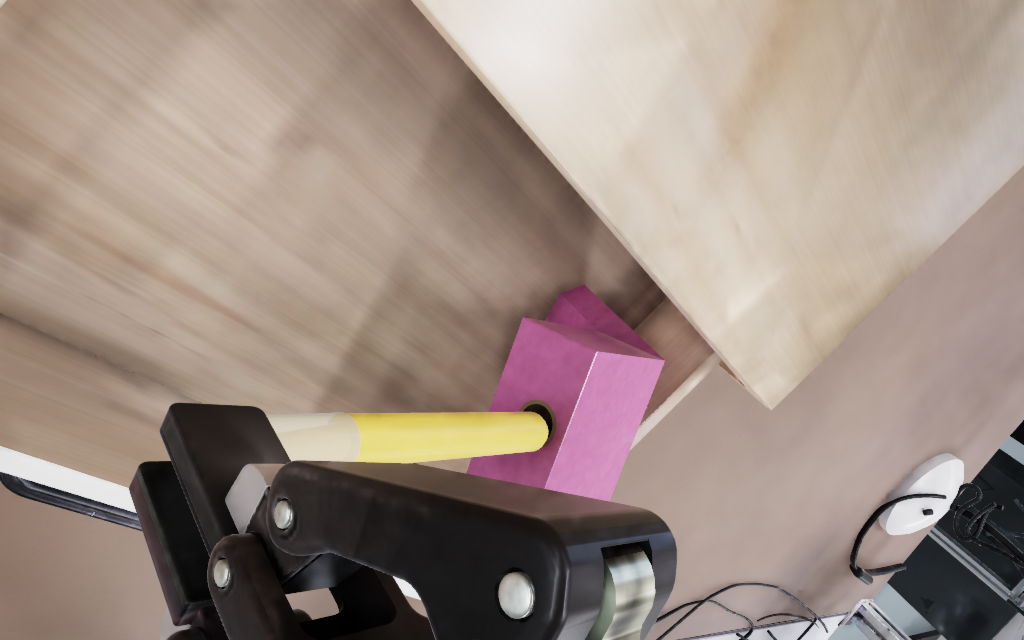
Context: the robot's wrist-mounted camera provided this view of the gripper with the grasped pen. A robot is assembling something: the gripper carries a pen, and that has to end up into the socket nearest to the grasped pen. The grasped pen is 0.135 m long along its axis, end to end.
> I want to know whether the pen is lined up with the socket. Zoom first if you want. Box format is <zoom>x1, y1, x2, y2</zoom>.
<zoom>460, 330, 630, 500</zoom>
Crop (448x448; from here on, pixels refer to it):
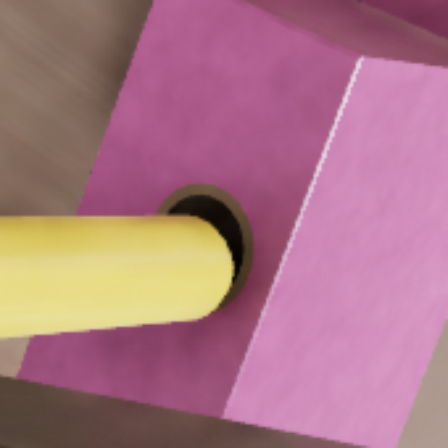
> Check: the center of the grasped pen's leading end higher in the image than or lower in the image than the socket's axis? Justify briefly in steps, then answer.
Leading end at [199, 267], socket at [199, 248]
Gap along the axis ≈ 3.9 mm
Pushed straight in, it lands at [214, 266]
Its miss has a component of 19.1 px down in the image
Scale that way ≈ 6.94 px/mm
Offset = 19.1 / 6.94 = 2.8 mm
=> Lower
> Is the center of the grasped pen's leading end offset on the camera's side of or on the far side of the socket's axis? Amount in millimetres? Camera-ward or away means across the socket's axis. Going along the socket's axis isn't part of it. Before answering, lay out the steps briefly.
Leading end at [199, 267], socket at [199, 248]
Gap along the axis ≈ 3.9 mm
Pushed straight in, it lands at [214, 266]
Its miss has a component of 13.9 px towards the camera
Scale that way ≈ 5.71 px/mm
Offset = 13.9 / 5.71 = 2.4 mm
=> Camera's side, 2.4 mm
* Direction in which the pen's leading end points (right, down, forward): [0.58, 0.09, 0.81]
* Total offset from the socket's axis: 3.7 mm
